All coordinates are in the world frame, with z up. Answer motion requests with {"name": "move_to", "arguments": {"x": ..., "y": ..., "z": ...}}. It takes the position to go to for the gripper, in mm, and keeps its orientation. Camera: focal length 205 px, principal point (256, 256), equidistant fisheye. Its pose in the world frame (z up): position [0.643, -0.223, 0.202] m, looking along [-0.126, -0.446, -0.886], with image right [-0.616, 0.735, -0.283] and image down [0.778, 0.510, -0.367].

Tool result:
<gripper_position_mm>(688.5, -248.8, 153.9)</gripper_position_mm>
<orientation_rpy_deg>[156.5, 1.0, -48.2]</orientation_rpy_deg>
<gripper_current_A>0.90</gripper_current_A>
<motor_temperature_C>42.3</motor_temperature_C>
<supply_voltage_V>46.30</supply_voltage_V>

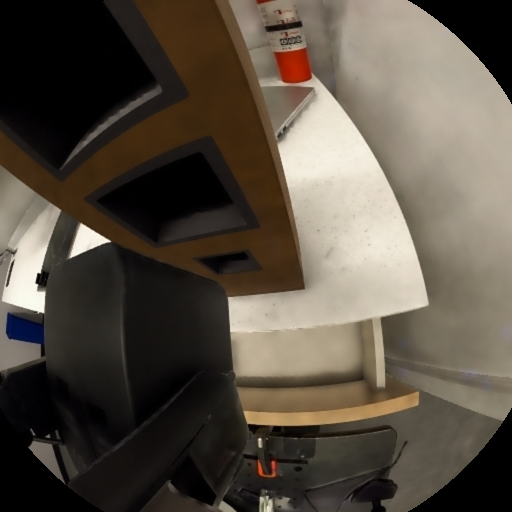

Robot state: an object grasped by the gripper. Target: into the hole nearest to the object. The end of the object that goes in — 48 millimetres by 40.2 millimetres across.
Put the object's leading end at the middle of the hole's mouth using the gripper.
{"name": "move_to", "arguments": {"x": 666.1, "y": -265.0, "z": 143.7}}

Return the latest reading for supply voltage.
46.30 V

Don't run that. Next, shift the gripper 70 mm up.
{"name": "move_to", "arguments": {"x": 688.5, "y": -248.8, "z": 223.9}}
